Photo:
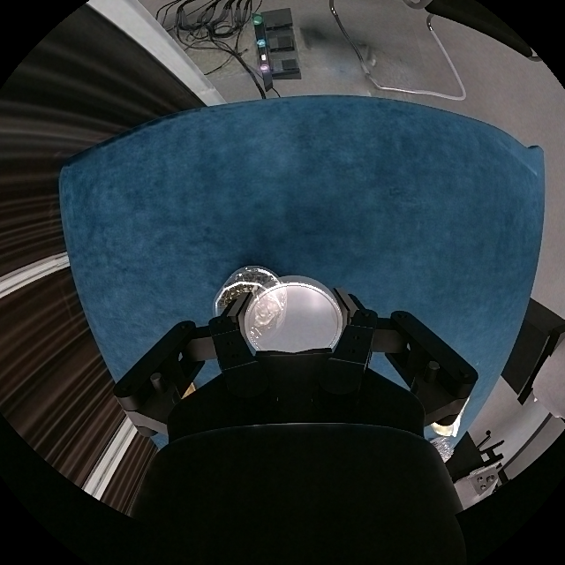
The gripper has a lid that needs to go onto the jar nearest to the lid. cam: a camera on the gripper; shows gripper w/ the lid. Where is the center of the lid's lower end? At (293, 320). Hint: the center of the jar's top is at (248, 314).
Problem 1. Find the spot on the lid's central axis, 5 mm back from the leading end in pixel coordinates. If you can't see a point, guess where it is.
(293, 324)
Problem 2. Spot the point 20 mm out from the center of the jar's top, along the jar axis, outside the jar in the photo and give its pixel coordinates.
(242, 328)
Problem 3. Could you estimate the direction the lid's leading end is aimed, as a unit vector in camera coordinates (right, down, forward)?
[0.03, -0.35, 0.94]
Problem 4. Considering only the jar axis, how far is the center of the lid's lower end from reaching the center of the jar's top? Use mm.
23 mm
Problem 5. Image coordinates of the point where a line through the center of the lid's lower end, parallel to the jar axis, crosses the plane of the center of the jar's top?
(293, 303)
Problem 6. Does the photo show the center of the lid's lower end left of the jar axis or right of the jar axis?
Right
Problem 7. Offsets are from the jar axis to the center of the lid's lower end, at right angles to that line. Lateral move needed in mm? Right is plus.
-30 mm
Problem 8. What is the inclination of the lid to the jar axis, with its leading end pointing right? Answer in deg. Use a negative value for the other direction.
-1
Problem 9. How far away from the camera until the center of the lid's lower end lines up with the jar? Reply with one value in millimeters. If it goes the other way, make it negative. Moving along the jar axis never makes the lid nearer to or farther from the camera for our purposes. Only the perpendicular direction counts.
+16
